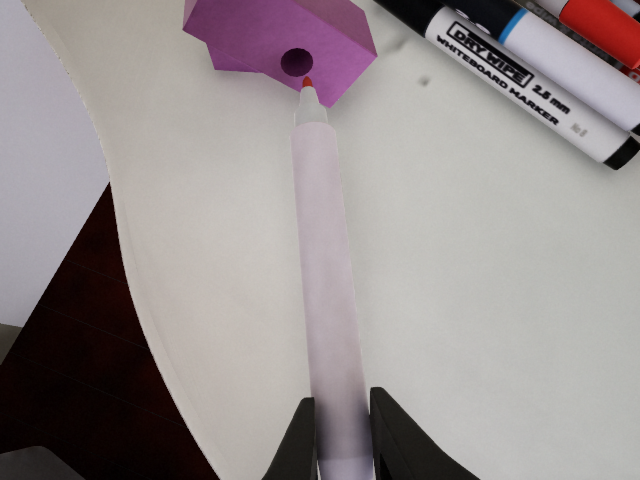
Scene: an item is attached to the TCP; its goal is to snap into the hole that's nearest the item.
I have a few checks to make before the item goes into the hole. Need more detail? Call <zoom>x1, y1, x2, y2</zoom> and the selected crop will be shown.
<zoom>210, 0, 420, 210</zoom>
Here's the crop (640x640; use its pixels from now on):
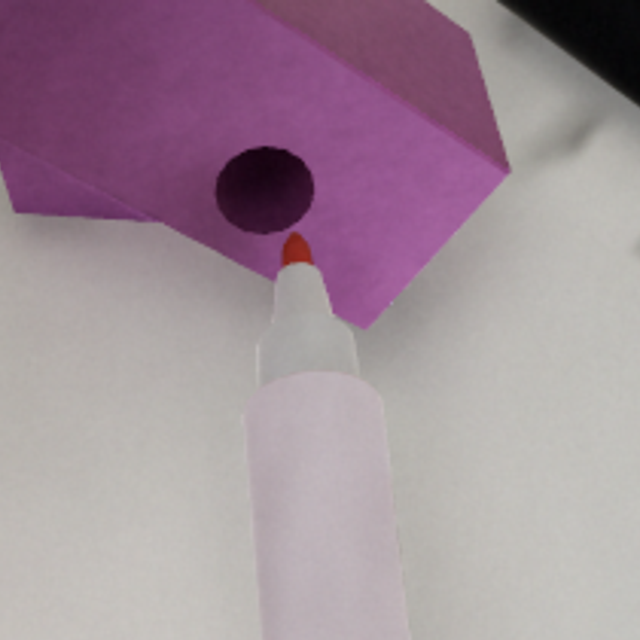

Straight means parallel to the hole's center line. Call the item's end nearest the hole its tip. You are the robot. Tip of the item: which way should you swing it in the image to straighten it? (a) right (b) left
b

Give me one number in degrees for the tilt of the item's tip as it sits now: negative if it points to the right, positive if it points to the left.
-2°

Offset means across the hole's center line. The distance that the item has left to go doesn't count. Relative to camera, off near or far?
Near

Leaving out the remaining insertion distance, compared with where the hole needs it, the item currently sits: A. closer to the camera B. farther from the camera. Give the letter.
A

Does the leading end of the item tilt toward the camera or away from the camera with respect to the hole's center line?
Toward
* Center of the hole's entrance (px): (264, 191)
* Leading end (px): (294, 234)
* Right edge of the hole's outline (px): (314, 184)
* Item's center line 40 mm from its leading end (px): (326, 550)
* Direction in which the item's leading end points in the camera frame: [-0.09, -0.93, 0.34]

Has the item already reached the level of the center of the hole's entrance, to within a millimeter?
No
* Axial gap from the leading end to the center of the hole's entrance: 13.7 mm
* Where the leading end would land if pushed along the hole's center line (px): (282, 159)
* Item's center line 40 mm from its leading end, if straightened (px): (335, 503)
